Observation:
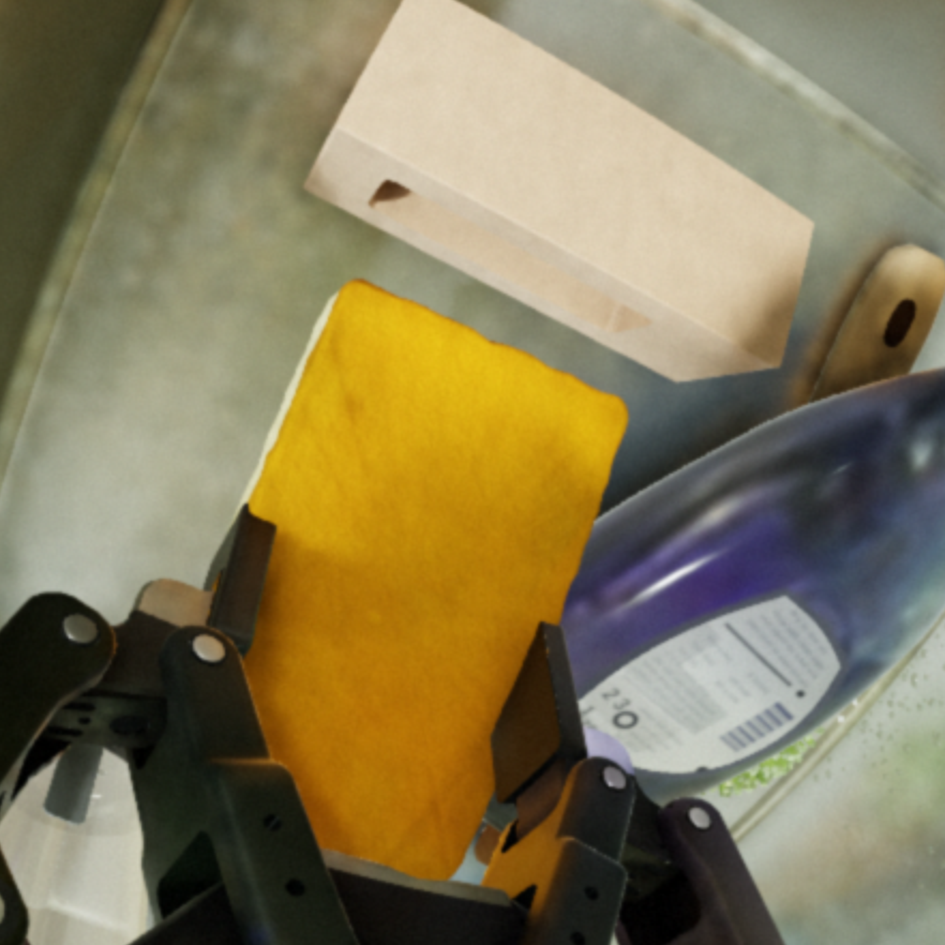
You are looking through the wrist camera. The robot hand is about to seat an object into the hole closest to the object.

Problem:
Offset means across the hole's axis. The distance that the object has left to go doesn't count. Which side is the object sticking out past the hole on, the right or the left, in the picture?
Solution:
right

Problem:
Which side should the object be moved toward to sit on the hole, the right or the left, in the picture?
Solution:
left

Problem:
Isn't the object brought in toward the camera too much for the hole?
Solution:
Yes

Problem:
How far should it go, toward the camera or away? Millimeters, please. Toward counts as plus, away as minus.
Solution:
-7 mm

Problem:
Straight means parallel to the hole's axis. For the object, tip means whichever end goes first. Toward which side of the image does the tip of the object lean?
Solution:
Left

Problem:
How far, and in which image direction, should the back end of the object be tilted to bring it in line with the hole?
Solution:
2° to the left

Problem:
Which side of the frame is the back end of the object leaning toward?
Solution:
Right
